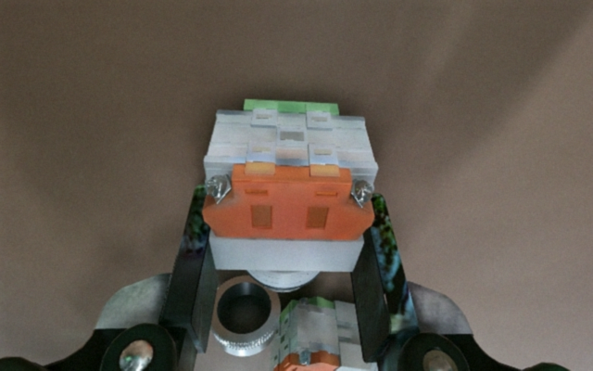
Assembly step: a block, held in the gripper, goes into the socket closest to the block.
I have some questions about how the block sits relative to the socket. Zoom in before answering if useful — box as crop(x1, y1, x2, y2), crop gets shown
crop(150, 30, 460, 340)
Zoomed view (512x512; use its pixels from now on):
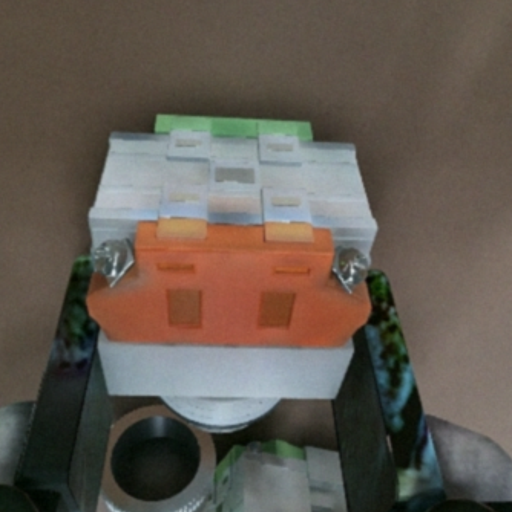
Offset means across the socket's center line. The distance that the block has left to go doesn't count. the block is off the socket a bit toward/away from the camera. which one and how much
away, 0.6 mm
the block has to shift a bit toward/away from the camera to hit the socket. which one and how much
toward, 0.6 mm
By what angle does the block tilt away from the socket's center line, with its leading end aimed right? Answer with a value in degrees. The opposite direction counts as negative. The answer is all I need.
0
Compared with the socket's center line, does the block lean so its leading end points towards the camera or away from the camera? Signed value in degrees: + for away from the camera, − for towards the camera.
4
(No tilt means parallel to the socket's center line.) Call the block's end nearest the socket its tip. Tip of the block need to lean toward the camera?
Yes
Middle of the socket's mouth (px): [156, 456]
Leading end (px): [219, 385]
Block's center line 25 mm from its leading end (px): [224, 312]
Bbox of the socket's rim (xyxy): [110, 416, 200, 500]
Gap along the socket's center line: 27.9 mm
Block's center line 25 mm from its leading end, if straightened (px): [224, 305]
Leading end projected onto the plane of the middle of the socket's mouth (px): [215, 450]
